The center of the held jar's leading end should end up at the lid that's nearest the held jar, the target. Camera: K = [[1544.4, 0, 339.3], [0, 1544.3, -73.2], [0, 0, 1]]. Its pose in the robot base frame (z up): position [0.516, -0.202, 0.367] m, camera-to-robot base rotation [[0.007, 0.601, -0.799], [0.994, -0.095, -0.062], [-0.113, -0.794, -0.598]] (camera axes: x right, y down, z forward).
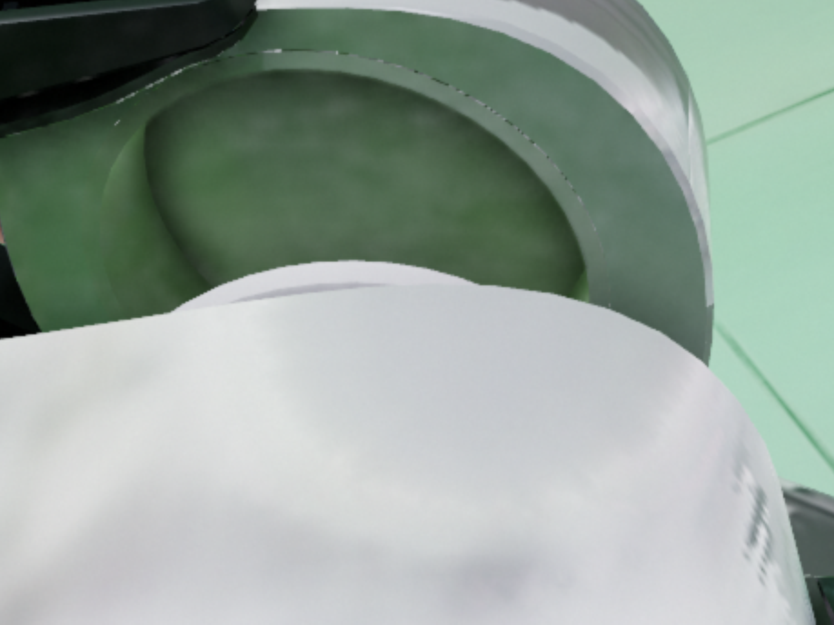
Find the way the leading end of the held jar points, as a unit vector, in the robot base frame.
[-0.99, 0.00, -0.12]
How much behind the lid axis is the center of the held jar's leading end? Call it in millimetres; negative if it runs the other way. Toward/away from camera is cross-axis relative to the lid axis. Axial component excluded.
3.3
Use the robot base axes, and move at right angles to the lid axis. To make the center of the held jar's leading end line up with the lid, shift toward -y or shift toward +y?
-y
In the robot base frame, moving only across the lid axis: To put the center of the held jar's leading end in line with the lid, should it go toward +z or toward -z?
+z
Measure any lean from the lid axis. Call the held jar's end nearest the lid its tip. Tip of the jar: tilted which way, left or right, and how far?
12.1° to the left
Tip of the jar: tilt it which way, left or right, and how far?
12.1° to the right
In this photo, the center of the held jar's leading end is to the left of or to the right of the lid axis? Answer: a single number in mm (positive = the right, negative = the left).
4.5
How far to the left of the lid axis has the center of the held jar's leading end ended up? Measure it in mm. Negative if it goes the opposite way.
-4.5
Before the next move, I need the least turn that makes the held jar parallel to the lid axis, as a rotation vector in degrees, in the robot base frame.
[1, -2, -12]
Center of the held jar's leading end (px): (350, 453)
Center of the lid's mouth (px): (336, 279)
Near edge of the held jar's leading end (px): (406, 264)
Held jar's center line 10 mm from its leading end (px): (350, 577)
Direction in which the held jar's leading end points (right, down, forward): [0.00, -0.50, 0.86]
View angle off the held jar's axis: 49.1 deg
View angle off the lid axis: 43.8 deg
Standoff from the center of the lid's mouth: 12.6 mm
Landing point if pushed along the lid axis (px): (384, 326)
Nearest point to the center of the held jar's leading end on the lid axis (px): (297, 401)
